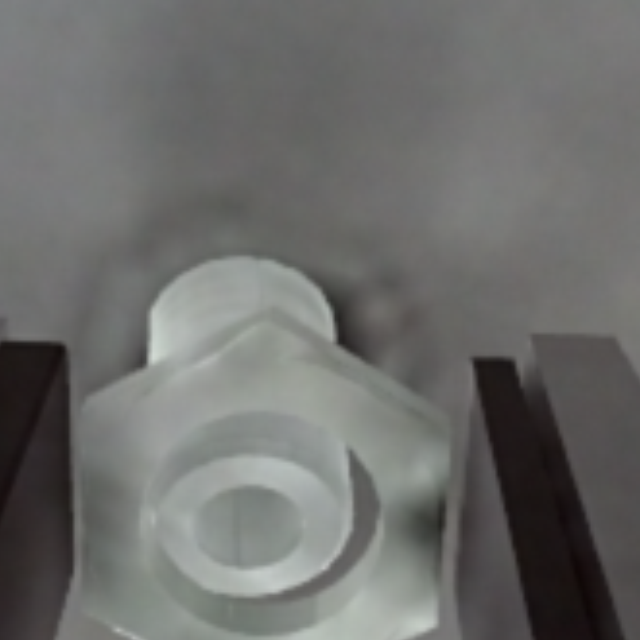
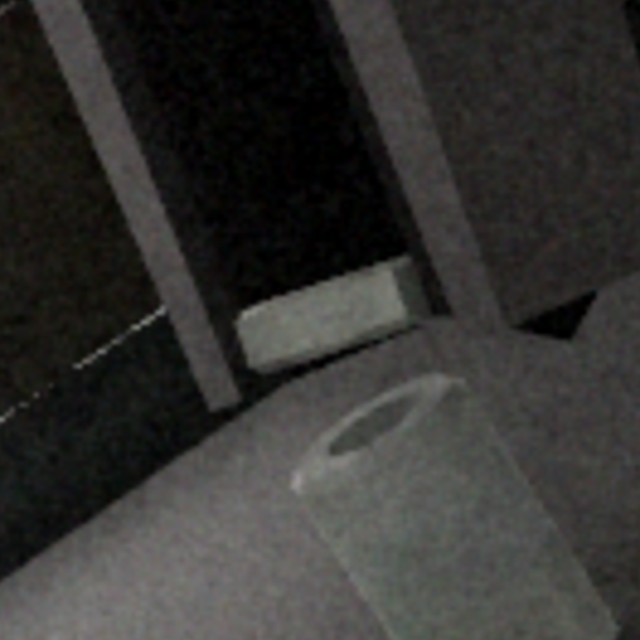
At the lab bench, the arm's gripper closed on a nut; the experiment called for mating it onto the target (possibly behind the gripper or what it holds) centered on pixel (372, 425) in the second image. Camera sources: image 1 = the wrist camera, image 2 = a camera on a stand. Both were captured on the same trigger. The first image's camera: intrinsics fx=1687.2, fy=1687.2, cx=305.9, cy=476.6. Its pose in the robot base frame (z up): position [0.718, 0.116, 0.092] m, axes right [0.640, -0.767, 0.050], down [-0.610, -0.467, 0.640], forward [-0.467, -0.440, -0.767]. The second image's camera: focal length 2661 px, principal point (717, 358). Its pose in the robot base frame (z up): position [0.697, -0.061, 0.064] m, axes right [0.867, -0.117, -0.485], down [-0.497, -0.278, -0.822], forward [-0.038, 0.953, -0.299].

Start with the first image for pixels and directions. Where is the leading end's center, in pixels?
(264, 498)

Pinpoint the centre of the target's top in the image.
(249, 528)

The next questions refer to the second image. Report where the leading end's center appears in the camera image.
(407, 328)

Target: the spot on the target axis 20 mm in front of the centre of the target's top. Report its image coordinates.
(172, 113)

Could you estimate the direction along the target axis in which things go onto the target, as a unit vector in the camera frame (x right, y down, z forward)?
[0.48, 0.82, 0.30]

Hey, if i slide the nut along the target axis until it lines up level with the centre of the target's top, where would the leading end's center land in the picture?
(437, 375)

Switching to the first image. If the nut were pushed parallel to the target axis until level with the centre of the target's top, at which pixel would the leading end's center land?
(262, 457)

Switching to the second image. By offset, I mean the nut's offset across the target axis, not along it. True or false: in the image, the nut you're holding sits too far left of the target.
False

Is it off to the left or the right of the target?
right

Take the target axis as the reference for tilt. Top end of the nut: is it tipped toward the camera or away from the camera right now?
away

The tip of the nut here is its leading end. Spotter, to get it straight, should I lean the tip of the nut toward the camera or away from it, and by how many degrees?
Away from the camera, 14°

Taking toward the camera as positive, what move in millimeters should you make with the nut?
2 mm

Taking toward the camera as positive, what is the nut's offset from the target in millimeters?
-2 mm

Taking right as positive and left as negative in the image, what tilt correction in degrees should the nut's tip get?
14°

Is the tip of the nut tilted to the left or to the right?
The tip is tilted to the left.

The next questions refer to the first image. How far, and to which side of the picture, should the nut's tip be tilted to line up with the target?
4° to the left
